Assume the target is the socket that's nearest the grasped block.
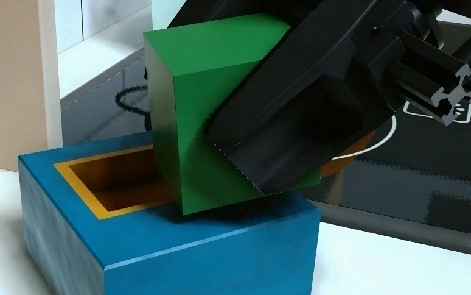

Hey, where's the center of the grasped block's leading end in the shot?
(235, 172)
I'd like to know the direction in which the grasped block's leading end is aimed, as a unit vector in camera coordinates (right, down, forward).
[0.04, 0.83, 0.56]
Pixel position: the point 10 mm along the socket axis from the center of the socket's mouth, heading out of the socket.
(154, 140)
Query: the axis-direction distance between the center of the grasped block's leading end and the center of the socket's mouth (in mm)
7.0
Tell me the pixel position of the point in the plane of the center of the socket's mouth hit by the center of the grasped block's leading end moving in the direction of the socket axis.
(233, 195)
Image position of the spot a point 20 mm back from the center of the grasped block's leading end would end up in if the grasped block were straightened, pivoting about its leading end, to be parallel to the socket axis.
(239, 101)
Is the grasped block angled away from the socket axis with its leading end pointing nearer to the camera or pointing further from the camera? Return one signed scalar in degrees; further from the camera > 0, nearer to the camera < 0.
+7
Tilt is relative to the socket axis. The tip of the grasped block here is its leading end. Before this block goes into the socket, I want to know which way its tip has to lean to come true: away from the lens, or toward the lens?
Toward the lens
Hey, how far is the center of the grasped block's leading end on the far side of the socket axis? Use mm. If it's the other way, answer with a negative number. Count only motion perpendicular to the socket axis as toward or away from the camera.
-11.8
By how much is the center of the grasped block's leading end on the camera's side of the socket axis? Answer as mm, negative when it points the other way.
+11.8
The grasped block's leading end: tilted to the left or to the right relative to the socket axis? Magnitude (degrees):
4° right
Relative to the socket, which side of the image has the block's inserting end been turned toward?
Right
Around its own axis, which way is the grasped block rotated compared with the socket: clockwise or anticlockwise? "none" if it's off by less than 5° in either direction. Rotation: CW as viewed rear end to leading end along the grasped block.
clockwise
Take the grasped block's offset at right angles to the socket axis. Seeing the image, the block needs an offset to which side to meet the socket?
The left
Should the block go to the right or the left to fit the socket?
It should go to the left.
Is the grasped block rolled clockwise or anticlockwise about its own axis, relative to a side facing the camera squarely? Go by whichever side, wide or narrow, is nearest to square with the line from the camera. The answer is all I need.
anticlockwise
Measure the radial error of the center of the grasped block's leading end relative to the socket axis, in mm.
25.1
